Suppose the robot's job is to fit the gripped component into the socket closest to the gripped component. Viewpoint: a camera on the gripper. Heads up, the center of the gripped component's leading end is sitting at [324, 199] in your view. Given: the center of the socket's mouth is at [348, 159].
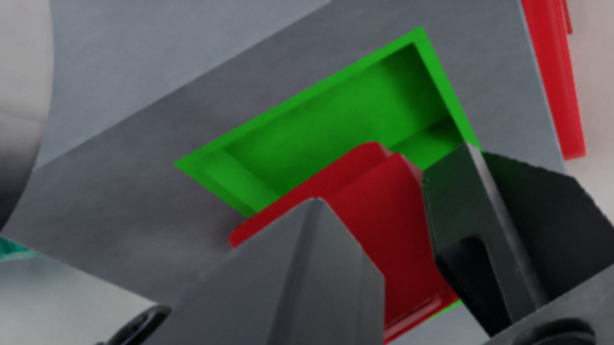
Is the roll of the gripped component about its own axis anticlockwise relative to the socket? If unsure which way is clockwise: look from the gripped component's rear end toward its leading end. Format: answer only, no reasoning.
yes
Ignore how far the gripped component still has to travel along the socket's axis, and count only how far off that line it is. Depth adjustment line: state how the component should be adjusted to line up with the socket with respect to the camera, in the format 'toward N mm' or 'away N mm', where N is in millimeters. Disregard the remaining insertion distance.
away 2.0 mm
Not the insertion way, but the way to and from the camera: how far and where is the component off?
2.0 mm too close to the camera
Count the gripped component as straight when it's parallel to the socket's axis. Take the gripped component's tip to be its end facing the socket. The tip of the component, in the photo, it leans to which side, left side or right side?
left
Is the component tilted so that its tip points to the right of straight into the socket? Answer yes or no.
no
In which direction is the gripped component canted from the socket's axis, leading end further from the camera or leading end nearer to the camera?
nearer
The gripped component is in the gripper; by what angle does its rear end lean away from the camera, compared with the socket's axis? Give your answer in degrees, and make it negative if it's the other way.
15.1
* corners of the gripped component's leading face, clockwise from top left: [218, 238], [371, 135], [412, 166], [288, 248]
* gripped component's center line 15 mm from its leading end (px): [372, 281]
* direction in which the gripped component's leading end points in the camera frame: [-0.51, -0.84, 0.18]
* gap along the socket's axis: 6.7 mm
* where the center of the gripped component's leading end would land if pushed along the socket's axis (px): [312, 165]
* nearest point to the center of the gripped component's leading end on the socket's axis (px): [361, 192]
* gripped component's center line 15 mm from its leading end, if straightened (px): [355, 281]
